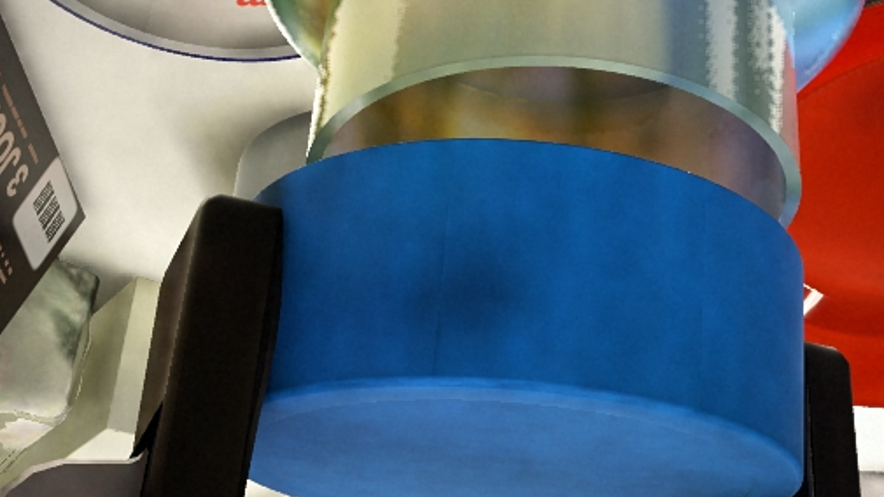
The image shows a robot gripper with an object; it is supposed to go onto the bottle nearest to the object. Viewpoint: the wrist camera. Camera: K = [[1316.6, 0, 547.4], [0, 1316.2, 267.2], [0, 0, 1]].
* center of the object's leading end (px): (520, 271)
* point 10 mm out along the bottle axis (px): (549, 284)
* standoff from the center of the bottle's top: 6.6 mm
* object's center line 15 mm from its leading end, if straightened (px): (513, 403)
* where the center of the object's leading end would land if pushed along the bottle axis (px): (523, 216)
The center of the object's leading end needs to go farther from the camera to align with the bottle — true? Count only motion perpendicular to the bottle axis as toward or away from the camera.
no
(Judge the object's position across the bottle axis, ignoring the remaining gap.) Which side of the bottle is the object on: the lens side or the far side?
the far side
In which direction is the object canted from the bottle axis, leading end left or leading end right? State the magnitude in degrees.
1 deg right
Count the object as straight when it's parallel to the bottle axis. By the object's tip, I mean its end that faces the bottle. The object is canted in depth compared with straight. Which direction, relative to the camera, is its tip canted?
Toward the camera
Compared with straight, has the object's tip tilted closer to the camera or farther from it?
Closer to the camera.
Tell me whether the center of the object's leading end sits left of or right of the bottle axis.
left
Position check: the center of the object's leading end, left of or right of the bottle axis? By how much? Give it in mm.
3.1 mm left
